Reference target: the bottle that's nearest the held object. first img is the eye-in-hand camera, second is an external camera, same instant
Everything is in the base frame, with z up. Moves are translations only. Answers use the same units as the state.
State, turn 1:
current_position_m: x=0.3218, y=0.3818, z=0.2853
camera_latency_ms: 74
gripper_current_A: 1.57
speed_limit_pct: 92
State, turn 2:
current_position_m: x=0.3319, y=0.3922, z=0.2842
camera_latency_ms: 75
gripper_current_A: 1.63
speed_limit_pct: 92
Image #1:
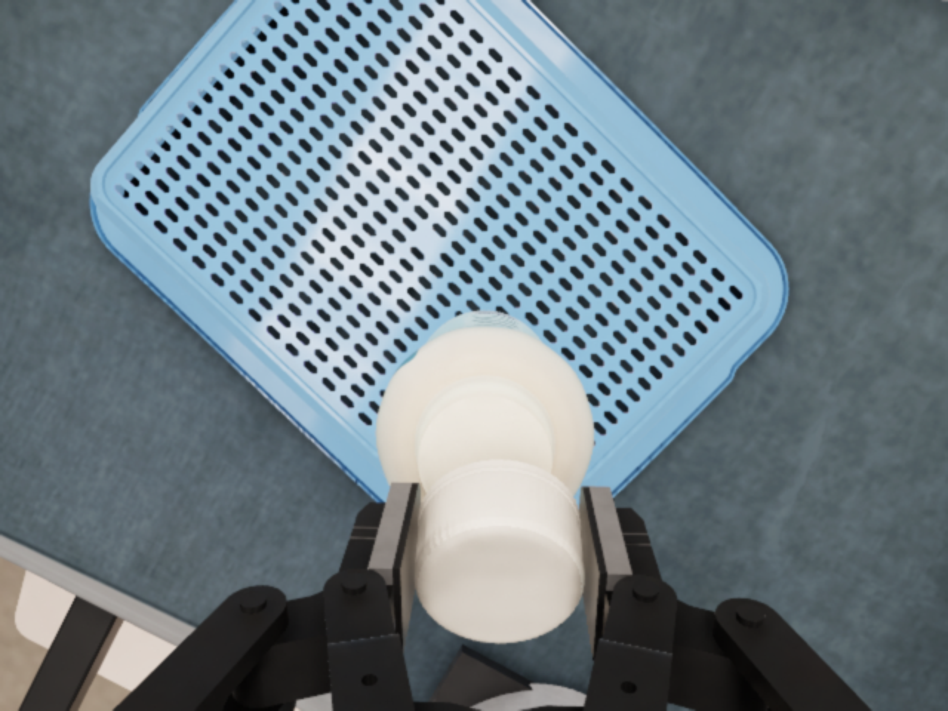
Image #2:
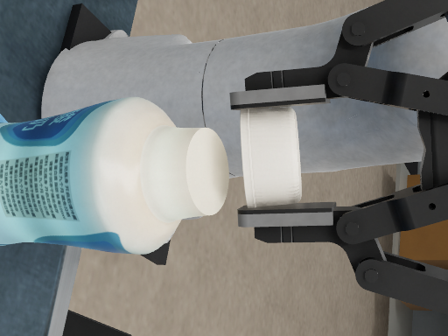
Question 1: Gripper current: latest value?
1.63 A
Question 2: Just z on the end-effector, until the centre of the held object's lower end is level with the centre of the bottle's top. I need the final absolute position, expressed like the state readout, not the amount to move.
x=0.3319, y=0.3922, z=0.2747
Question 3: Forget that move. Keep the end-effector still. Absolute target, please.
x=0.3319, y=0.3922, z=0.2842
